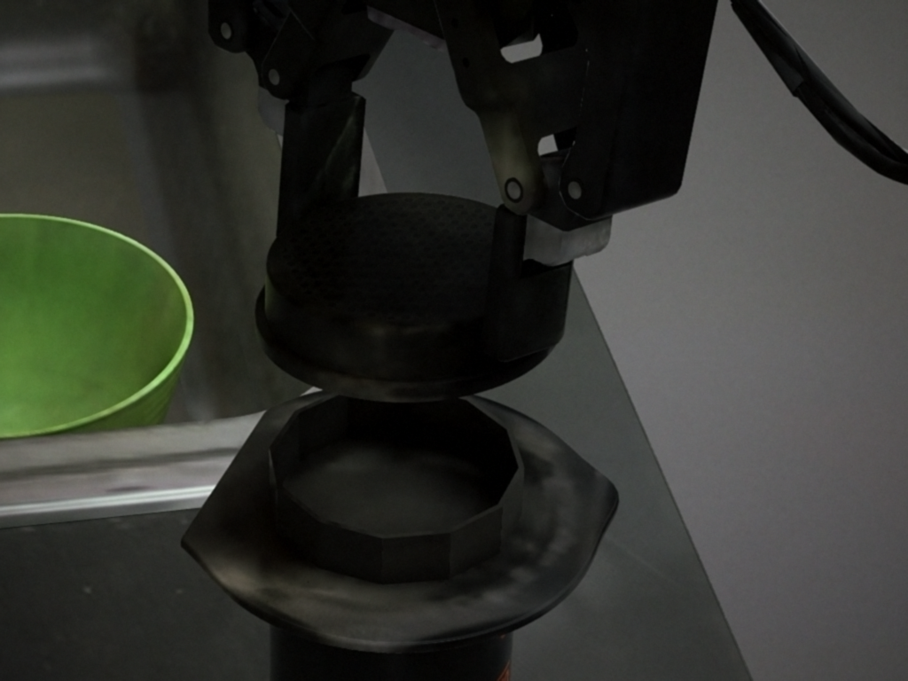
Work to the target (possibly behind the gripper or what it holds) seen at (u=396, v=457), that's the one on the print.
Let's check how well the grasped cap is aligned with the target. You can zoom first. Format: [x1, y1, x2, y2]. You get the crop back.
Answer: [150, 181, 650, 681]
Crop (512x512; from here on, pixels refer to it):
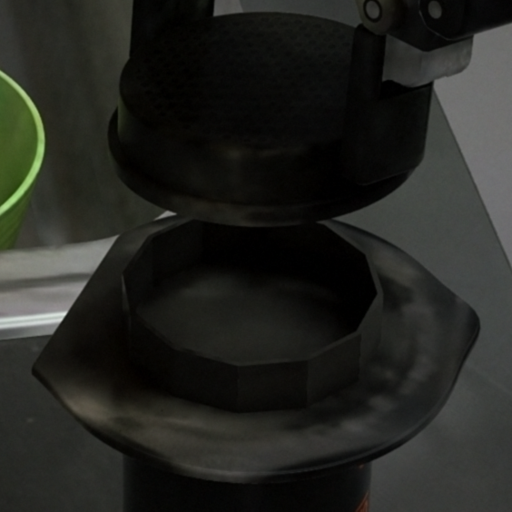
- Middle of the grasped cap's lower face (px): [265, 145]
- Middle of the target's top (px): [252, 283]
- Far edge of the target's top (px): [255, 206]
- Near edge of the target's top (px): [250, 366]
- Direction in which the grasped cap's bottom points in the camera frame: [0.01, 0.86, 0.52]
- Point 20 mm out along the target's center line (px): [254, 216]
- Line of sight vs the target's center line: 52°
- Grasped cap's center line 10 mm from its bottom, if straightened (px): [266, 109]
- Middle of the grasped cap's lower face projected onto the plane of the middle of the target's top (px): [261, 275]

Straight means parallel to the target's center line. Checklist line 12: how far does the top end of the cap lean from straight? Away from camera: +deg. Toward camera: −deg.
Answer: 4°
